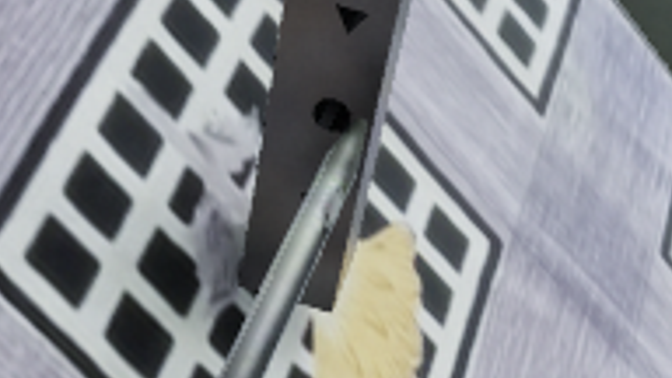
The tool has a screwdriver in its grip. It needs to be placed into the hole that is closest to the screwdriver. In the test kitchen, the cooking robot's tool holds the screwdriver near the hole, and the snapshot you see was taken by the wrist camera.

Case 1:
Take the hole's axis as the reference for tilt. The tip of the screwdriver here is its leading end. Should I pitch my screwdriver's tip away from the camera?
No.

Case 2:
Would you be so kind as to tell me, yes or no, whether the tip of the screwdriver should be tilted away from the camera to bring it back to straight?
No

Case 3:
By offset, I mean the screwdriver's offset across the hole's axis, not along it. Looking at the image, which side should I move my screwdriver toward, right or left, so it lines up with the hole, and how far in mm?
Left, 5.4 mm

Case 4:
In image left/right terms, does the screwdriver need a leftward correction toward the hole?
Yes

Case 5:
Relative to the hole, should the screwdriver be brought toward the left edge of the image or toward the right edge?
It should be brought toward the left edge.

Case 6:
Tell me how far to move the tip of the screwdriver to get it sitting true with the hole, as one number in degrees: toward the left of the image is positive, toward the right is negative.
3°

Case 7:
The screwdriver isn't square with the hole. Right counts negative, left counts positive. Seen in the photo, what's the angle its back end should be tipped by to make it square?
-3°
